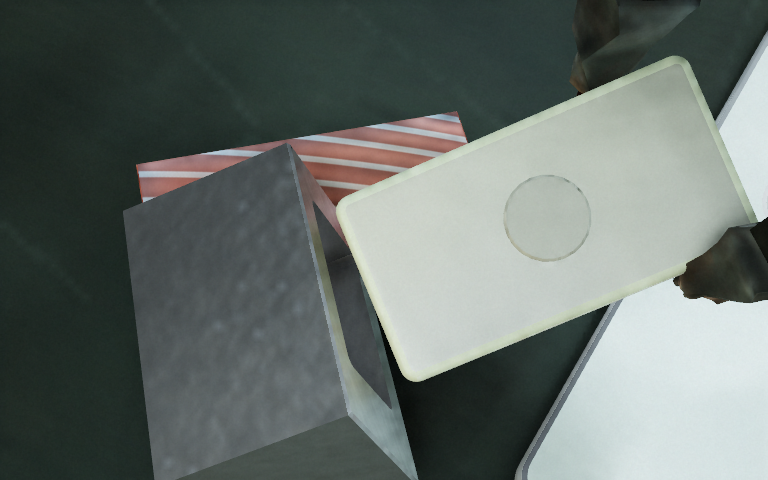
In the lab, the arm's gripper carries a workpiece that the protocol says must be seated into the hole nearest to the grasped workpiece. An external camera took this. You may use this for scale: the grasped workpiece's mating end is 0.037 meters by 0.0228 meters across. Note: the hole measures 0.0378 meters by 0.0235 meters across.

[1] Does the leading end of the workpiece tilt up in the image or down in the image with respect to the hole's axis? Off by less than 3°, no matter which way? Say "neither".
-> neither

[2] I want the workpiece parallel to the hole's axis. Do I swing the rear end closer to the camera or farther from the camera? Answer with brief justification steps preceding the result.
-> If it were straight, the workpiece would be seen about 79° from end-on
It's seen about 88° from end-on
Its rear end leans 88 - 79 = 9° farther from the camera, so its leading end points closer to the camera
So: closer

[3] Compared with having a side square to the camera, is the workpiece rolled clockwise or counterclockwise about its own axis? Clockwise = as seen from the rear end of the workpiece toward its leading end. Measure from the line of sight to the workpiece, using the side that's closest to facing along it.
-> clockwise

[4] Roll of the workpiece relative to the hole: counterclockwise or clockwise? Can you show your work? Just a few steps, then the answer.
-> Across its leading end, its midline runs from [336, 210] to [404, 382]
Matched to the hole, that would run from [344, 225] to [398, 372]
So it's rolled about 29° counterclockwise
So: counterclockwise

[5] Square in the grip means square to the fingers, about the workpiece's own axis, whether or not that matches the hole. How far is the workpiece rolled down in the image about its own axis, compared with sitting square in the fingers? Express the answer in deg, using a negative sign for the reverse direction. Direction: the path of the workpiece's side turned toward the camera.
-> 13

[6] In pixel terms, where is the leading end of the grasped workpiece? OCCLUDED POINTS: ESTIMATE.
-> [370, 295]

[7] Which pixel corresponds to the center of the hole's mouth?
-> [352, 304]

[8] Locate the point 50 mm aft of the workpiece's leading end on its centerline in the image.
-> [612, 198]

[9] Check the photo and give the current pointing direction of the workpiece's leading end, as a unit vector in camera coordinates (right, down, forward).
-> [-0.93, 0.37, 0.01]

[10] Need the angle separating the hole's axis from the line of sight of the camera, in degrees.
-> 78°

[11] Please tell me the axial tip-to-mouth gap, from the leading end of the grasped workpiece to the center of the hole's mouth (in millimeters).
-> 4.0 mm
